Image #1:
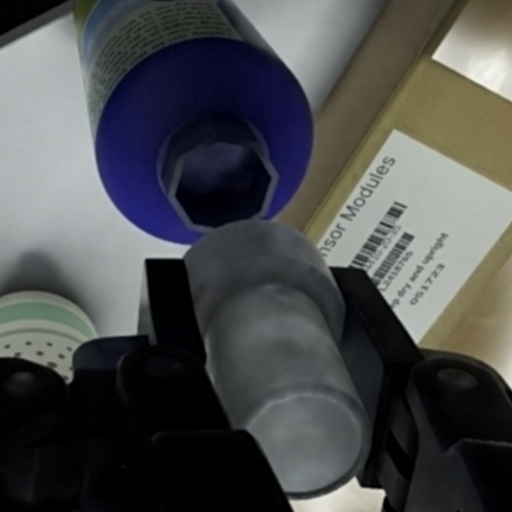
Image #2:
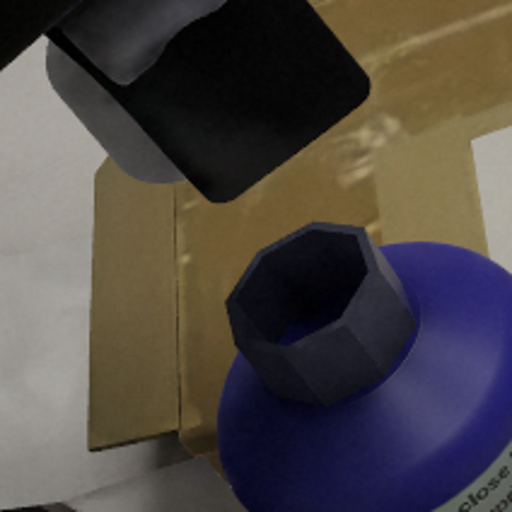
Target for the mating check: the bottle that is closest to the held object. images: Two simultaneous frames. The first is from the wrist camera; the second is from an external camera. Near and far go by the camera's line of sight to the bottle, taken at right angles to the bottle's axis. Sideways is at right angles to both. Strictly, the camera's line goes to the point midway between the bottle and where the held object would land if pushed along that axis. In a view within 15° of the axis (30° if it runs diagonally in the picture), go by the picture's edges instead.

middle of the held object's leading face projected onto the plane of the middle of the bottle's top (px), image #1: (215, 211)
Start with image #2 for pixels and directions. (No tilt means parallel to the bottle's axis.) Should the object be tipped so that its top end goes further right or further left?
right
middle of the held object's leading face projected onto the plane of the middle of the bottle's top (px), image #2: (337, 265)
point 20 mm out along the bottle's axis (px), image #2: (226, 187)
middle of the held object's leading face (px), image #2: (211, 88)
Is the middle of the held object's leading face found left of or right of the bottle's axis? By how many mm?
5.7 mm right
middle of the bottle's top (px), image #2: (299, 285)
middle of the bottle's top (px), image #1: (223, 187)
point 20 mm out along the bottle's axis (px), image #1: (243, 230)
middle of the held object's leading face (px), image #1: (249, 292)
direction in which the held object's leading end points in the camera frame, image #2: [0.54, 0.55, 0.64]
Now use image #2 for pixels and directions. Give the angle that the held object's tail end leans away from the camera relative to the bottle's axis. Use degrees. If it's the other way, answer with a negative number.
-3
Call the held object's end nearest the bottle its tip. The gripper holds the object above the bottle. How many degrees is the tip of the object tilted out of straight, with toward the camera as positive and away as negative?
-3°
